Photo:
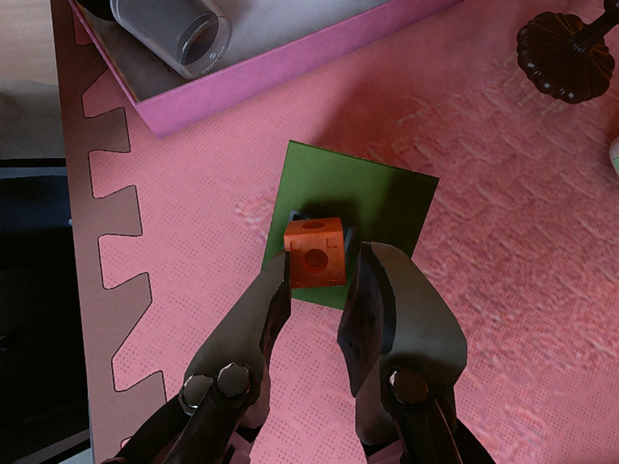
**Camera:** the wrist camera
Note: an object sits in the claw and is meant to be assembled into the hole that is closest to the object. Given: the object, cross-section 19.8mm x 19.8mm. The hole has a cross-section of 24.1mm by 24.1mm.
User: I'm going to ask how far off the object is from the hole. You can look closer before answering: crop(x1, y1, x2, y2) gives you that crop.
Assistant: crop(240, 170, 390, 320)
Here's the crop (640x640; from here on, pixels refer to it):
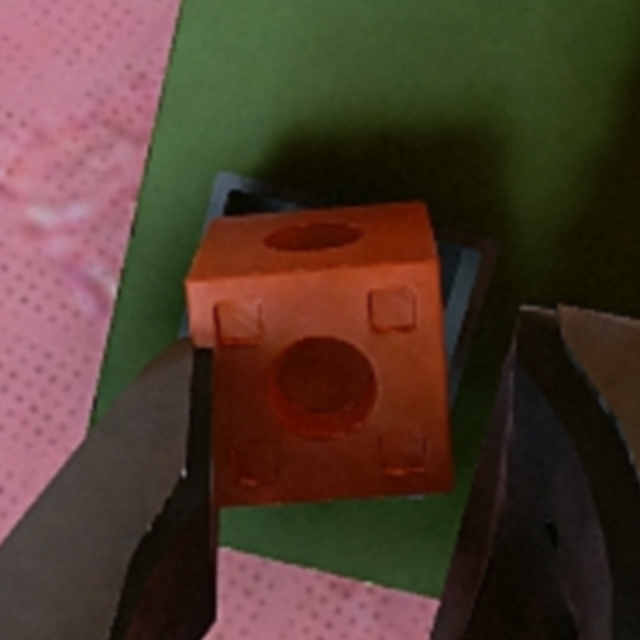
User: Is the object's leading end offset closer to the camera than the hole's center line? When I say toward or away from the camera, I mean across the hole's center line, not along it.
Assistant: Yes
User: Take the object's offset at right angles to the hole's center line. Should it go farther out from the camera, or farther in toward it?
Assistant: Farther out from the camera, 3.1 mm.
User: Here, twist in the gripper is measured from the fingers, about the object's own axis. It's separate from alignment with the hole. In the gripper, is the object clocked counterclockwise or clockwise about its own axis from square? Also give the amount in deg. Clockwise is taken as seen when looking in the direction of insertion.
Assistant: Counterclockwise, 8 degrees
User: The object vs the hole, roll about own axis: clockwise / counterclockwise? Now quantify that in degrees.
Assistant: Counterclockwise, 19 degrees
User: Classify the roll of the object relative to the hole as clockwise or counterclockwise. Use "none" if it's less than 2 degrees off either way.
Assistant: Counterclockwise
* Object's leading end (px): [326, 311]
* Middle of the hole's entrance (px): [323, 340]
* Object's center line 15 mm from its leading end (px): [323, 367]
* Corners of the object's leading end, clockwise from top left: [209, 217], [425, 199], [439, 402], [231, 417]
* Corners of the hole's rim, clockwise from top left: [228, 188], [483, 251], [414, 484], [171, 425]
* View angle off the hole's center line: 19 degrees
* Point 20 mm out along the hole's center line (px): [319, 420]
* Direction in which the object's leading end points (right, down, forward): [0.04, -0.27, 0.96]
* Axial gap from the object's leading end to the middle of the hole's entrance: 0.7 mm
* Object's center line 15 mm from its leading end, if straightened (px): [323, 366]
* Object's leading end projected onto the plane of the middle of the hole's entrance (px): [326, 309]
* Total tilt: 1 degree
